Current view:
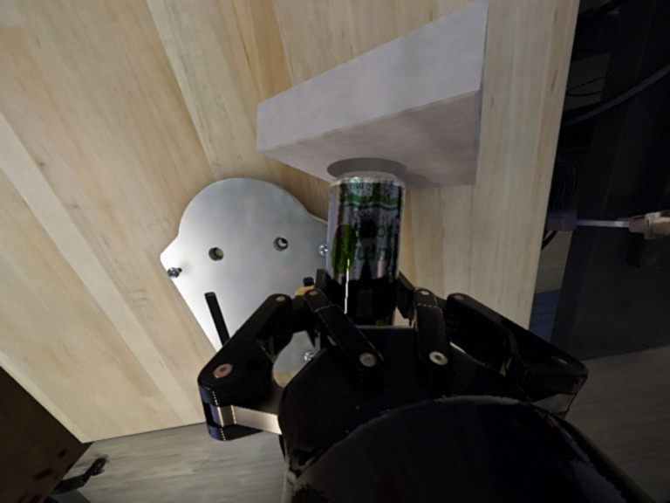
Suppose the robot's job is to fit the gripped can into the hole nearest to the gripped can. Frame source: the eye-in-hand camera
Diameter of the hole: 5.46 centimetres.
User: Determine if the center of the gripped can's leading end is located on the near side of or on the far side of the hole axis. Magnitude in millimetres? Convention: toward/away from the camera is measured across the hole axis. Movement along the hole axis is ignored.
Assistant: Hard to tell from this view: probably between 2.0 mm to the near side and 8.0 mm to the far side. A closer look or another angle would help.
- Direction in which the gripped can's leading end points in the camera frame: [0.05, -0.99, -0.10]
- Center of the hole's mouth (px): (366, 172)
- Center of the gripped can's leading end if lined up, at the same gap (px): (365, 177)
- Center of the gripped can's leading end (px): (367, 179)
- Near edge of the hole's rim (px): (367, 157)
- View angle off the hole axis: 74°
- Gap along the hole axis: 3.7 mm
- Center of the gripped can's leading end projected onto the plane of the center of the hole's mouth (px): (367, 174)
